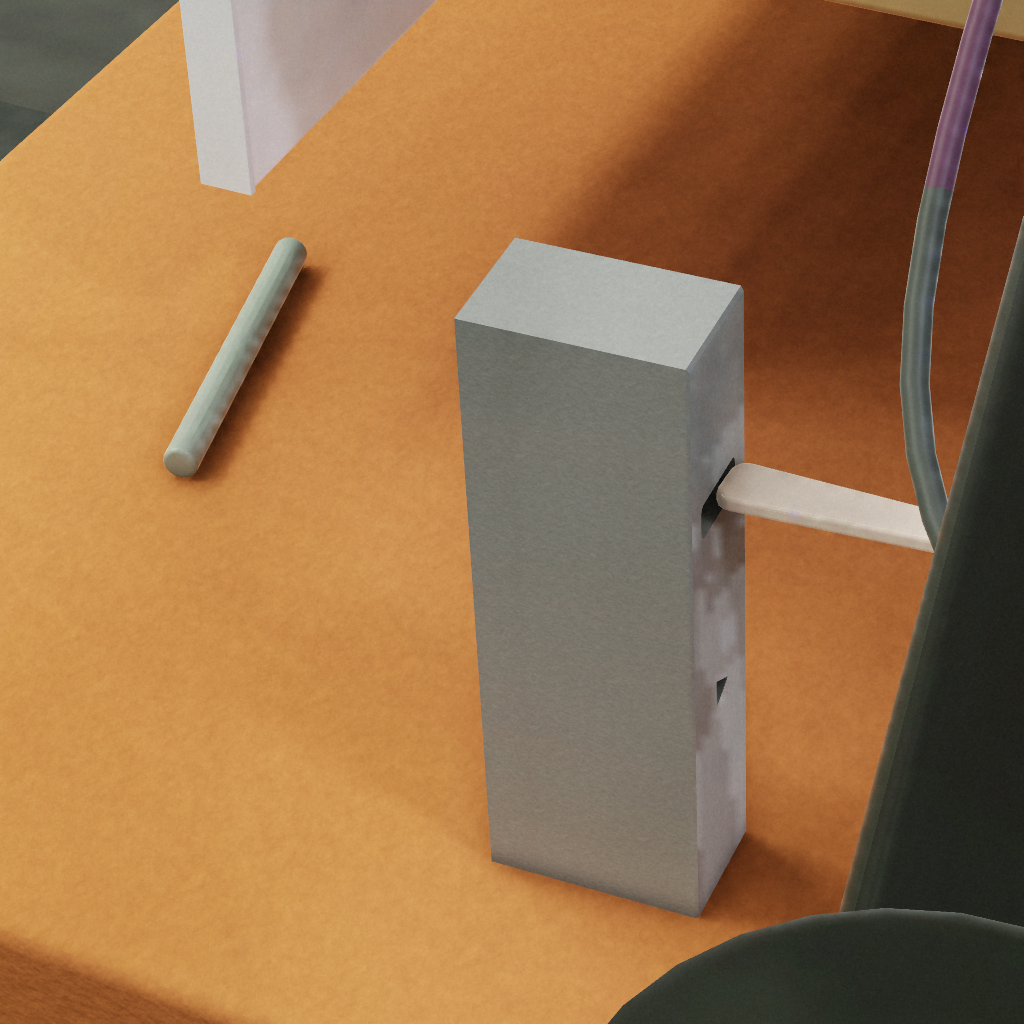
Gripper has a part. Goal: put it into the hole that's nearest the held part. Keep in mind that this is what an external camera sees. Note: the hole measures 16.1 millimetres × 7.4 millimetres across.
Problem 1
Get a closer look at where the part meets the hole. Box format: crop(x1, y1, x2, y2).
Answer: crop(620, 310, 960, 650)
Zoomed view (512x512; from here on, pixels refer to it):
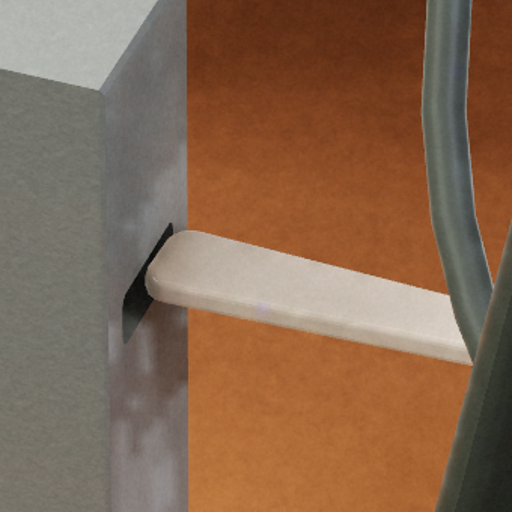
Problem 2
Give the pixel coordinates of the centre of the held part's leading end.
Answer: x=156, y=261
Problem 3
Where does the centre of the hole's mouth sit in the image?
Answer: x=148, y=283
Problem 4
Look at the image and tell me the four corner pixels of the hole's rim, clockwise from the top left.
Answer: x=172, y=217, x=173, y=267, x=122, y=349, x=122, y=299
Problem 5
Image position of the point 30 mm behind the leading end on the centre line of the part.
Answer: x=402, y=317
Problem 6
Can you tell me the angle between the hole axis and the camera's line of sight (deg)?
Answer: 73°
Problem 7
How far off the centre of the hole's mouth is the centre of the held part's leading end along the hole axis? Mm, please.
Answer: 0.1 mm
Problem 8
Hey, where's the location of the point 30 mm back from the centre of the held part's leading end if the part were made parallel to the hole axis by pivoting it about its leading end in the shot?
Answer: x=404, y=318
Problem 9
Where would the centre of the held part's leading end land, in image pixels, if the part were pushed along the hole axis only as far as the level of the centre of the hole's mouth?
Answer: x=155, y=260
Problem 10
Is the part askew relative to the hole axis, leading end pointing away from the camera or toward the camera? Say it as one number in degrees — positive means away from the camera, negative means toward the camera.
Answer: 1
